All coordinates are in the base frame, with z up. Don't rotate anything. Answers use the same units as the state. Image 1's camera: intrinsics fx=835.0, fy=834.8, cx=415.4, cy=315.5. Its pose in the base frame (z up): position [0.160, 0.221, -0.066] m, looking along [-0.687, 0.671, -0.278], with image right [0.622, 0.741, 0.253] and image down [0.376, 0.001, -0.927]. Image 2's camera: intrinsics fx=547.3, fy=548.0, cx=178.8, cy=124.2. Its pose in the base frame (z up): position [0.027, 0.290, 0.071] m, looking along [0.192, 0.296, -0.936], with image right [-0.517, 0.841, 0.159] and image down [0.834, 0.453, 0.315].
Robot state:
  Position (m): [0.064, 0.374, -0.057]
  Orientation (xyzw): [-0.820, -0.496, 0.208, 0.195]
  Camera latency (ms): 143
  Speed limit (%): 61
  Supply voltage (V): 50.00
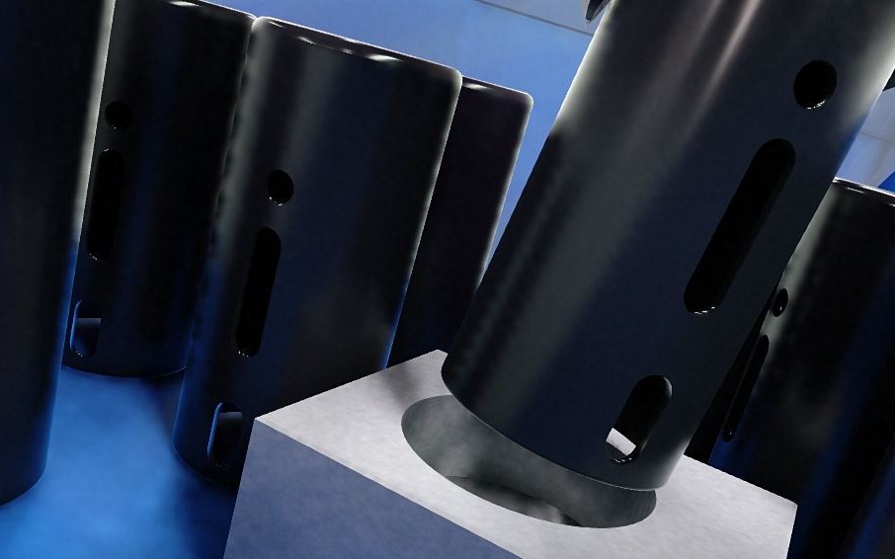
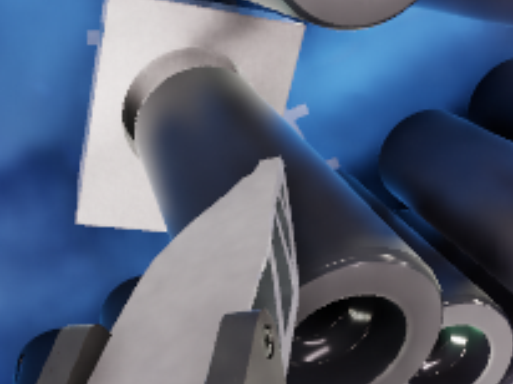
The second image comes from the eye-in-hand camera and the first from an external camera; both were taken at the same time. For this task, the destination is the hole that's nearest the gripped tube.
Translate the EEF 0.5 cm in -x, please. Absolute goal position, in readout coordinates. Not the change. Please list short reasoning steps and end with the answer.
Now at [0.064, 0.374, -0.057]
Move by [-0.005, 0.000, 0.000]
x: 0.064 - 0.005 = 0.059
y: 0.374 + 0.000 = 0.374
z: -0.057 + 0.000 = -0.057
Answer: [0.059, 0.374, -0.057]
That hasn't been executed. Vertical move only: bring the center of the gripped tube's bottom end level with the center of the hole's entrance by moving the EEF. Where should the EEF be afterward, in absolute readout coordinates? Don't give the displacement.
[0.064, 0.374, -0.065]
